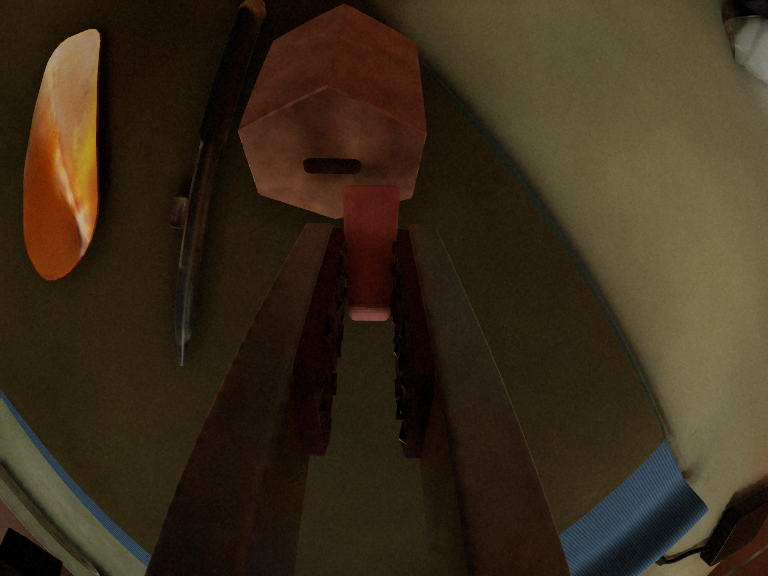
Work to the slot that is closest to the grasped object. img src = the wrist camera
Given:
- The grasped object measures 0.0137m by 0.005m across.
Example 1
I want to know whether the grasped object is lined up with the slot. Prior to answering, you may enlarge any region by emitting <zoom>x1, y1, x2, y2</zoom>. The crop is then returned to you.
<zoom>240, 120, 530, 410</zoom>
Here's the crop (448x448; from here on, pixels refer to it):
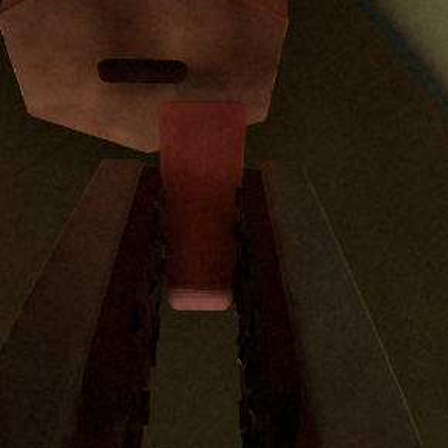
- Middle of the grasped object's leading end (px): [203, 108]
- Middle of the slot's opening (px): [142, 71]
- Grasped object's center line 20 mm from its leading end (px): [201, 211]
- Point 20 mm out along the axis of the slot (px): [132, 174]
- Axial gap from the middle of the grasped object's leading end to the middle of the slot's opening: 7.8 mm
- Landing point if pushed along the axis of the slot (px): [204, 71]
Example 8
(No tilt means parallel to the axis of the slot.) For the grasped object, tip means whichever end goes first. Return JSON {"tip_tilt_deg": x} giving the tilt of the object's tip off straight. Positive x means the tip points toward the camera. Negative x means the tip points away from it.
{"tip_tilt_deg": -9}
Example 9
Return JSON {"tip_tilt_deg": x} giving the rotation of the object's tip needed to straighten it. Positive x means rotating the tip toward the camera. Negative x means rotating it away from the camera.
{"tip_tilt_deg": 9}
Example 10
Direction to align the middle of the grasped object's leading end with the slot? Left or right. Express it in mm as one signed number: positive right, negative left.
-10.1
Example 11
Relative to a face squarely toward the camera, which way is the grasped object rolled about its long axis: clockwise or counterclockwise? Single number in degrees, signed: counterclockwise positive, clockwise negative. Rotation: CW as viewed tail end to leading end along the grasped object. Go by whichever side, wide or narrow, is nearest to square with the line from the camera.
1
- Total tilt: 9°
